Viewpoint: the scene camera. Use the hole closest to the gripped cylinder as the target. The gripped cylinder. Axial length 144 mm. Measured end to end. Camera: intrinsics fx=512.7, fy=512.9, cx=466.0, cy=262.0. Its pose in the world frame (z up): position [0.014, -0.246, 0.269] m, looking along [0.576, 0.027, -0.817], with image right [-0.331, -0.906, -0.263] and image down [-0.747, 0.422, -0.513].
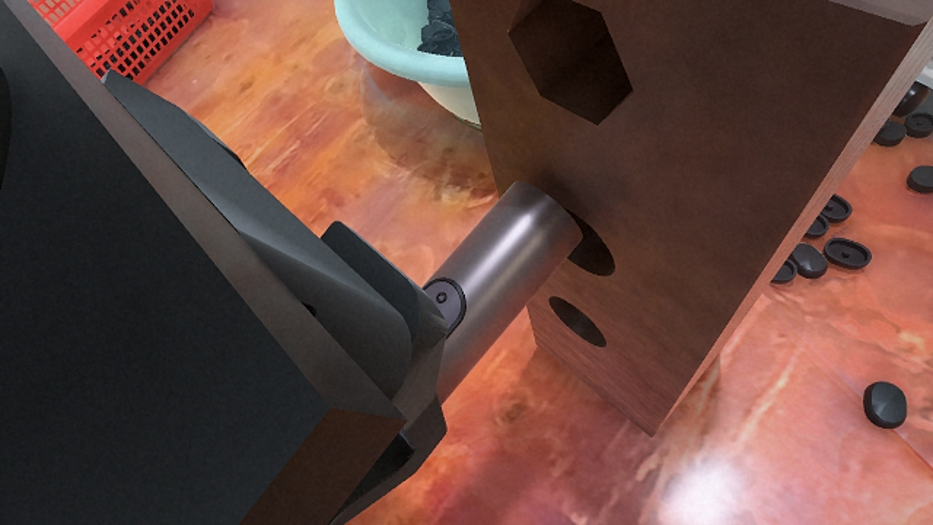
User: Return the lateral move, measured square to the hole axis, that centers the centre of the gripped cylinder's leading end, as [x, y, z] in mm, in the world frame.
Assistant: [-3.1, -1.4, -15.3]

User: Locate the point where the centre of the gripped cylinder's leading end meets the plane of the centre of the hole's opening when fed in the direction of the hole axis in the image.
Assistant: (557, 201)

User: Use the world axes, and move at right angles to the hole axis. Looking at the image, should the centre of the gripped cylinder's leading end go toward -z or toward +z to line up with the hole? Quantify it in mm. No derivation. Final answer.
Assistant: -z, 15.3 mm

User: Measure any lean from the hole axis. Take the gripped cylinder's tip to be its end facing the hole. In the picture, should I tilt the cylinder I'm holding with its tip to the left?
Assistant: No

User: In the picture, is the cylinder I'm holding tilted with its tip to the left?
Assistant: Yes

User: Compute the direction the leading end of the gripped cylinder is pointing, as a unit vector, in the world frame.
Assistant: [0.41, -0.91, 0.12]

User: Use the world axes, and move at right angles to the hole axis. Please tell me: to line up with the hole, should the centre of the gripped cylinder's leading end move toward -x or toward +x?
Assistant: -x

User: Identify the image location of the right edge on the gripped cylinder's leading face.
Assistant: (581, 240)

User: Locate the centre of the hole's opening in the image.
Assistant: (573, 240)

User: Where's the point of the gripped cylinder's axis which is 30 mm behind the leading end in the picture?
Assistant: (470, 300)

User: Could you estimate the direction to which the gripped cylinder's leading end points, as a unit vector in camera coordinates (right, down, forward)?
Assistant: [0.65, -0.75, 0.12]

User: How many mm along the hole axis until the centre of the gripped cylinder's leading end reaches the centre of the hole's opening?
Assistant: 4.1 mm

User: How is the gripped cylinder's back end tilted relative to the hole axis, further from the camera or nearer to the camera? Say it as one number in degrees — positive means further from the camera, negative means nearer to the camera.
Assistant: +6

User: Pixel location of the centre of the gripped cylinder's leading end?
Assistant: (546, 212)

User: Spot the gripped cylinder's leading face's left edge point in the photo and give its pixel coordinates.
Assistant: (513, 183)

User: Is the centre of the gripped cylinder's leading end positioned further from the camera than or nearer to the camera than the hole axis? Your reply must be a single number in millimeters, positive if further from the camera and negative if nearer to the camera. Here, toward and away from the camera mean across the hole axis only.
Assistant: -11.9

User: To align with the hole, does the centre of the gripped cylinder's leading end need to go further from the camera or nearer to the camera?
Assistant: Further
